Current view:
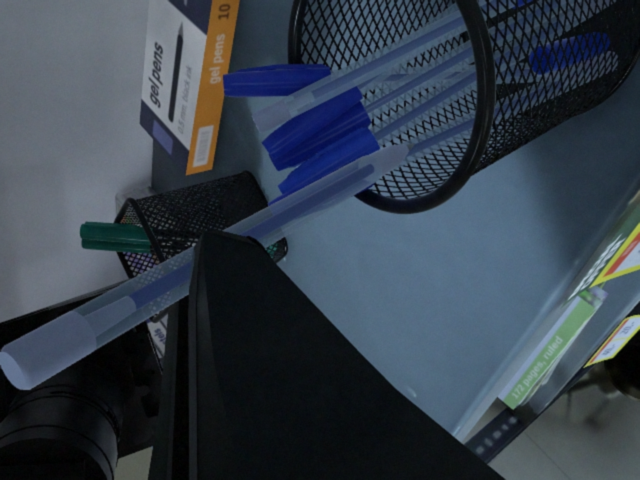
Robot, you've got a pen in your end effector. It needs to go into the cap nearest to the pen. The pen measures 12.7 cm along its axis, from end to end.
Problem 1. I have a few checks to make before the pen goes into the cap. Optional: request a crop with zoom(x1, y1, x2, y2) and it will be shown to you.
zoom(250, 0, 600, 350)
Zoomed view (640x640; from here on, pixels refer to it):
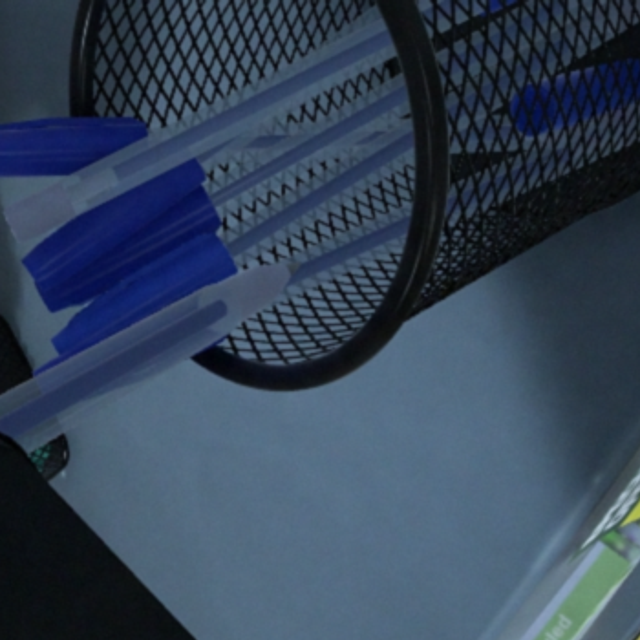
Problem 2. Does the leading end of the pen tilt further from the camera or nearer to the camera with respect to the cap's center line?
Further
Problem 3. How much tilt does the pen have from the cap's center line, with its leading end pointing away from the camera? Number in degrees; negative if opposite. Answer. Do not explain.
15
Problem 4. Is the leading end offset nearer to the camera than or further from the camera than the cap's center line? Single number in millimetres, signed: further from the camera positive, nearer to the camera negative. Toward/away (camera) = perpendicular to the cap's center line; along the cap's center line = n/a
4.2
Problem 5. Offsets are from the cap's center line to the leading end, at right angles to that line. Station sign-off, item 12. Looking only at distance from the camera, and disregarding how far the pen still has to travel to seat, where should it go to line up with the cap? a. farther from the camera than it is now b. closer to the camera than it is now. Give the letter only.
b
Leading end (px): [299, 263]
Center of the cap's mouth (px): [531, 109]
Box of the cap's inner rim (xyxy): [513, 89, 549, 130]
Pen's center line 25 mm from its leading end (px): [218, 309]
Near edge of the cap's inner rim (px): [548, 103]
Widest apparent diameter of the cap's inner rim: 42 px
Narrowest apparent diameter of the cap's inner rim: 36 px
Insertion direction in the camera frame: [0.77, -0.33, 0.55]
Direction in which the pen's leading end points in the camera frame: [0.57, -0.37, 0.73]
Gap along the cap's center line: 64.0 mm
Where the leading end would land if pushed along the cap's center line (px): [530, 182]
